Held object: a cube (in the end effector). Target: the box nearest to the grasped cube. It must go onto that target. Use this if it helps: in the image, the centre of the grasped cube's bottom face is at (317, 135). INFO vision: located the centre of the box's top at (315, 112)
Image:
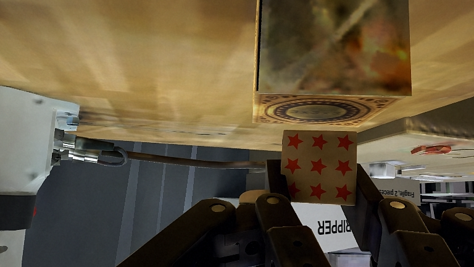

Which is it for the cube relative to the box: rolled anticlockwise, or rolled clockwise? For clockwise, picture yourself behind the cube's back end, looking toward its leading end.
Anticlockwise

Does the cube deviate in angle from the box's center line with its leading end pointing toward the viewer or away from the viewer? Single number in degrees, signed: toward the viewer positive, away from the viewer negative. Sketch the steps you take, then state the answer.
If it were straight, the cube would be seen about 80° from end-on
It's seen about 81° from end-on
Its back end leans 81 - 80 = 1° away from the viewer, so its leading end points toward the viewer
So: +1

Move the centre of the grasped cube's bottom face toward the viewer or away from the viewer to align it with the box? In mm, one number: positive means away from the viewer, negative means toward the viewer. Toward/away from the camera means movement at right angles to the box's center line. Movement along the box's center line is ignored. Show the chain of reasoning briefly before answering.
Leading end at (317, 135), box at (315, 112)
Gap along the axis ≈ 10.5 mm
Pushed straight on, it lands at (317, 112)
Its miss has a component of 0.4 px away from the viewer
Scale that way ≈ 0.52 px/mm
Offset = 0.4 / 0.52 = 0.8 mm
So: -0.8

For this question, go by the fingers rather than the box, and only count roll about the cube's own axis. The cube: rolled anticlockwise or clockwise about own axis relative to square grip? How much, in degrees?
Anticlockwise, 8°

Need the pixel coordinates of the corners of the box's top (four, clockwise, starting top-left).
(254, 91), (408, 96), (358, 127), (251, 123)

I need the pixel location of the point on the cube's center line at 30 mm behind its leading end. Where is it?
(316, 202)
